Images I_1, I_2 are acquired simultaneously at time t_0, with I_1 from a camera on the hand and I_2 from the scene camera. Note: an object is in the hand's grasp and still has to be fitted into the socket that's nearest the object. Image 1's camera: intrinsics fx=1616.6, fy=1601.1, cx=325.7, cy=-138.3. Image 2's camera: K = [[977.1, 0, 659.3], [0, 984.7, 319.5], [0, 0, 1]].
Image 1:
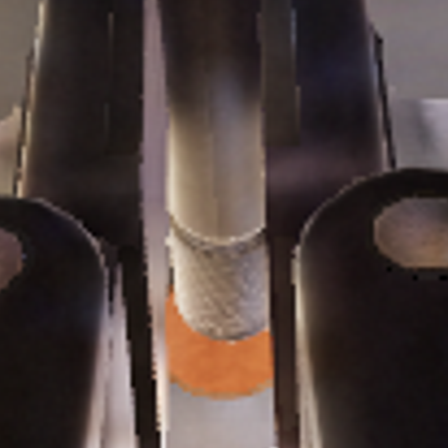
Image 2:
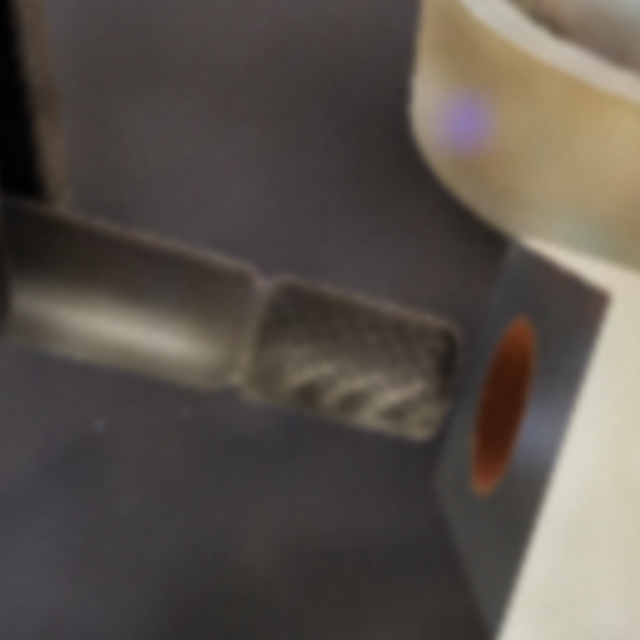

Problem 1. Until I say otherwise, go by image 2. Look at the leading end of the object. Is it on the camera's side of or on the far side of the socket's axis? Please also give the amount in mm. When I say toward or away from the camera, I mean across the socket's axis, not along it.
far side, 0.1 mm
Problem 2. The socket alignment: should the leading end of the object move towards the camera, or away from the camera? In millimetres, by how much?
towards, 0.1 mm
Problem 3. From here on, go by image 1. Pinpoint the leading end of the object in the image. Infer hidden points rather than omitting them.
x=229, y=302
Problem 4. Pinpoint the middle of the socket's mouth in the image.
x=227, y=329
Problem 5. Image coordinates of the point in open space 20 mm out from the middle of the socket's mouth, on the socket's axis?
x=214, y=195
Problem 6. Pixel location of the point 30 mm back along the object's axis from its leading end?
x=216, y=80
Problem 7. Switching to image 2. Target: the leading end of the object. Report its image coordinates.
x=444, y=383
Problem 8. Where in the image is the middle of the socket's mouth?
x=501, y=403
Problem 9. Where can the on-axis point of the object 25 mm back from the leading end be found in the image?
x=83, y=287
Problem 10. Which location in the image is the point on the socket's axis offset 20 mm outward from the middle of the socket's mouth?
x=231, y=337
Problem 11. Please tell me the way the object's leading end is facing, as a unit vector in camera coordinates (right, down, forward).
[0.88, 0.28, 0.38]
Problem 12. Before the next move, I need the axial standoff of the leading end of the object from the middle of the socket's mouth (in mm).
4.6 mm
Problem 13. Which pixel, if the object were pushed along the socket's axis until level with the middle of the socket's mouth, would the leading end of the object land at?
x=502, y=397
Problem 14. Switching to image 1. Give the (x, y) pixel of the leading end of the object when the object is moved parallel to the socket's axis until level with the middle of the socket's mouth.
x=232, y=331
